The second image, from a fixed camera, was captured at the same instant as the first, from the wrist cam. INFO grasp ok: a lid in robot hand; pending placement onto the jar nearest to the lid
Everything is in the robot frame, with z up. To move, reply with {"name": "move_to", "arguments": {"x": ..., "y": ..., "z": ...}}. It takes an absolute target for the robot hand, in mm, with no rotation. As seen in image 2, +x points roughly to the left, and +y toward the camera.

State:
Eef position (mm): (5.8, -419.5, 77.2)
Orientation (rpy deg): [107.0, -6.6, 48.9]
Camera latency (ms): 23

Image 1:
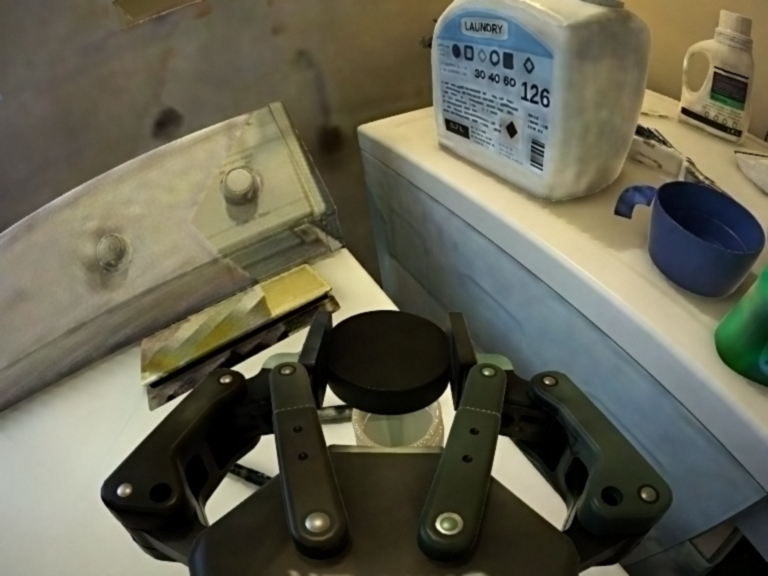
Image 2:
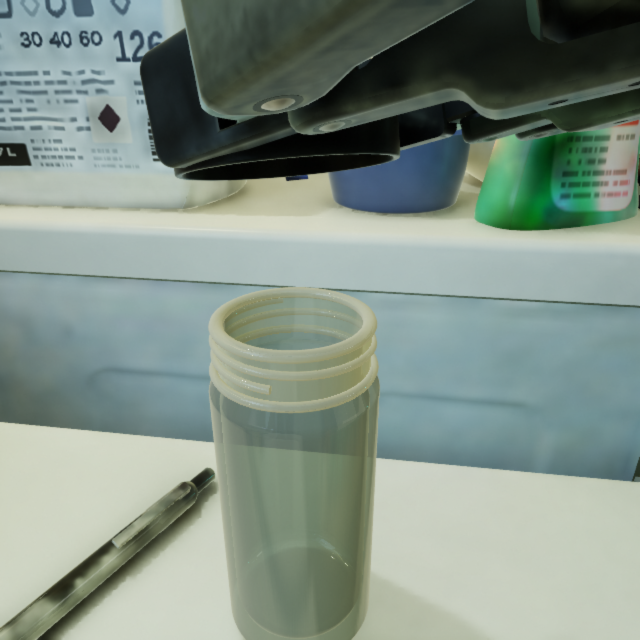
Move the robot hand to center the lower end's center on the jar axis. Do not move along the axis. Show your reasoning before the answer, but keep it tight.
Now at (5.8, -419.5, 77.2)
Move by (0.1, 0.1, 0.0)
x: 5.8 + 0.1 = 5.9
y: -419.5 + 0.1 = -419.4
z: 77.2 + 0.0 = 77.2
Final answer: {"name": "move_to", "arguments": {"x": 5.9, "y": -419.4, "z": 77.2}}
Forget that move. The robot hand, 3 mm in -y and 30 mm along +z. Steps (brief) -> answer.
Now at (5.8, -419.5, 77.2)
Move by (0.0, -3.0, 30.0)
x: 5.8 + 0.0 = 5.8
y: -419.5 - 3.0 = -422.5
z: 77.2 + 30.0 = 107.2
Final answer: {"name": "move_to", "arguments": {"x": 5.8, "y": -422.5, "z": 107.2}}
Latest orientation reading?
[107.0, -6.6, 48.9]
